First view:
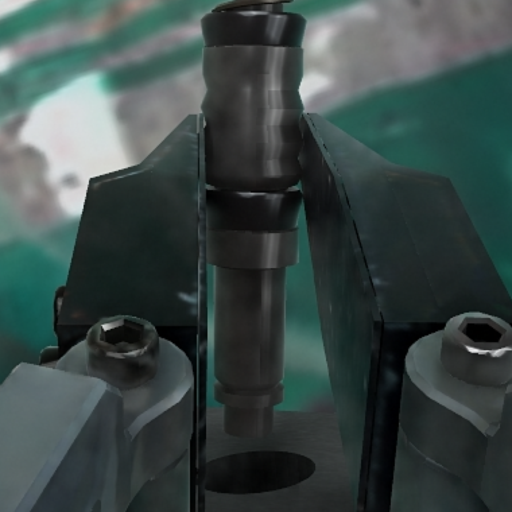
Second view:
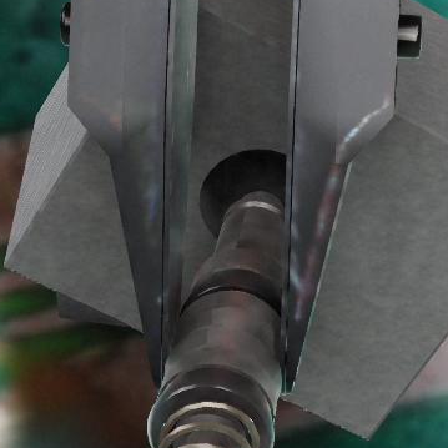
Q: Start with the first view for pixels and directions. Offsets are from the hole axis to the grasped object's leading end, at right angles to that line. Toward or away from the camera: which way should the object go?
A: Away from the camera
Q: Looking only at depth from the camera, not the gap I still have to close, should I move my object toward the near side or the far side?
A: Toward the far side.
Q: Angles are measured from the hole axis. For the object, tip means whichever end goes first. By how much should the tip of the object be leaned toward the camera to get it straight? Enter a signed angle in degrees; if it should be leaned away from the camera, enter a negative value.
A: 2.4°
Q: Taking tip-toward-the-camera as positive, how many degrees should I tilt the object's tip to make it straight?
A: 2.4 degrees
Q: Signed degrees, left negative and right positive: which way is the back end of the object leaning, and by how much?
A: +6.5°
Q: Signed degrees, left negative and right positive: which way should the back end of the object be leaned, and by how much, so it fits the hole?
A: -6.5°
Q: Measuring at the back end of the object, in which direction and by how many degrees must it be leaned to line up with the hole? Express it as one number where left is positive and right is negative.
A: +6.5°
